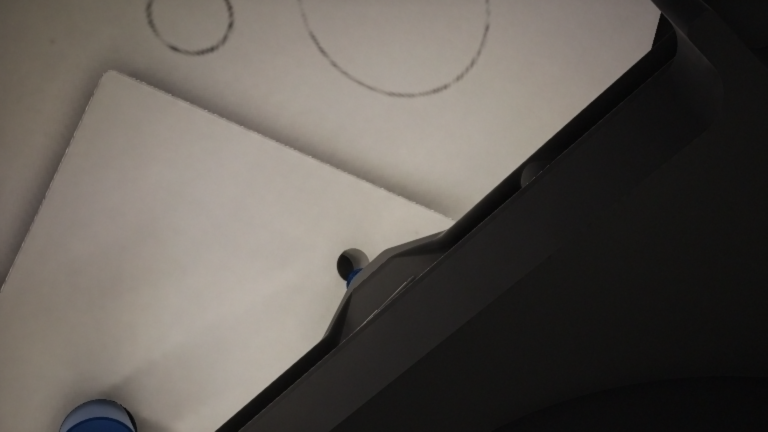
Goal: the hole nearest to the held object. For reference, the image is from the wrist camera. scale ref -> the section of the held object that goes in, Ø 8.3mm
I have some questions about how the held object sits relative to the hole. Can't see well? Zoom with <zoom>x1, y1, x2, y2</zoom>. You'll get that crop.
<zoom>290, 220, 420, 350</zoom>
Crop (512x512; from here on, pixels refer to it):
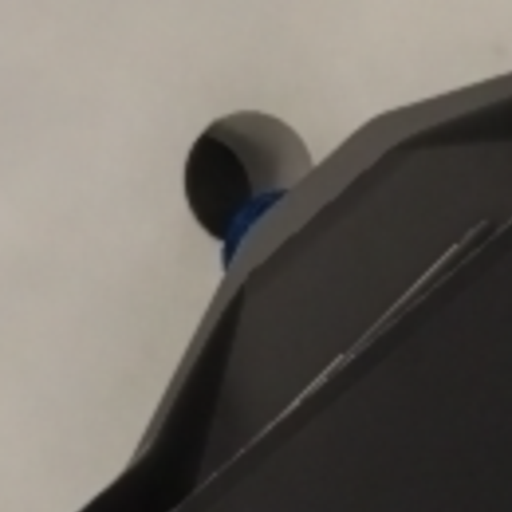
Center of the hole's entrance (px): [251, 179]
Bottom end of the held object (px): [280, 253]
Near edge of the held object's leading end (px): [219, 266]
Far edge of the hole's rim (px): [314, 166]
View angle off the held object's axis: 17°
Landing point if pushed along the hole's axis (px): [247, 259]
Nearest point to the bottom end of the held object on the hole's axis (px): [284, 171]
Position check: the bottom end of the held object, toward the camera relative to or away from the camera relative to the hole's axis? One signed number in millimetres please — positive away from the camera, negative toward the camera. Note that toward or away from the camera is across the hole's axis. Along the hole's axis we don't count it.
-1
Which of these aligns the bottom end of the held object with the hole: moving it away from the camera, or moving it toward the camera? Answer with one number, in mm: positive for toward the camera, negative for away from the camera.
-1
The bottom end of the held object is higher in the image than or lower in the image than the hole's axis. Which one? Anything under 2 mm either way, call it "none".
Lower
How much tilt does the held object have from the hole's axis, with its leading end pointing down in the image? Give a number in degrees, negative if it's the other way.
-8
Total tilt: 9°
